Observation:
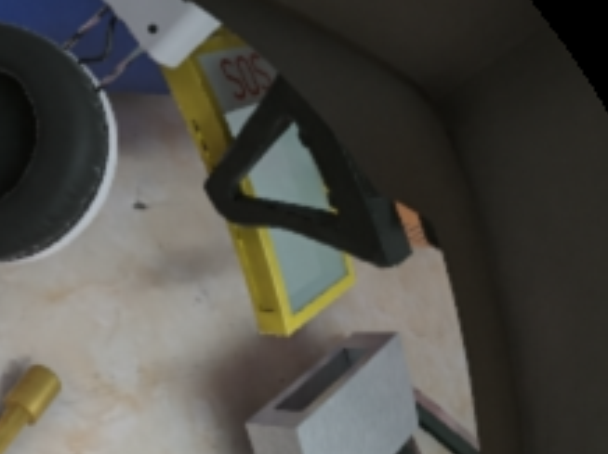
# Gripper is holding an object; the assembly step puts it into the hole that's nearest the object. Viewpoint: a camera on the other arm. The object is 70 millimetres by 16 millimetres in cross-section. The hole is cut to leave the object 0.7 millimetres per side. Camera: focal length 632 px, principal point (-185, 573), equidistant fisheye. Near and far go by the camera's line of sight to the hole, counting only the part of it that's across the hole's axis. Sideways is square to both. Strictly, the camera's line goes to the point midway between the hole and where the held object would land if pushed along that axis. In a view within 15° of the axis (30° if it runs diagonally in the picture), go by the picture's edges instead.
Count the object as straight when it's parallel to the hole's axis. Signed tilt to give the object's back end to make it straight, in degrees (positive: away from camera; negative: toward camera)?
+4°
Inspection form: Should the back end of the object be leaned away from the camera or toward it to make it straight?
The back end should be leaned 4° away from the camera.
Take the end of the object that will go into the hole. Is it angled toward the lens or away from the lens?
Away from the lens
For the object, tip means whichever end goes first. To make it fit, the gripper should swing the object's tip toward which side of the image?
Right
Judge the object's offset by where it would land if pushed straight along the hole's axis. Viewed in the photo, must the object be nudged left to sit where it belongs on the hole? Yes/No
Yes
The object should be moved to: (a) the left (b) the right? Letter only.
a
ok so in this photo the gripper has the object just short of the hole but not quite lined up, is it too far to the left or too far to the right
too far to the right
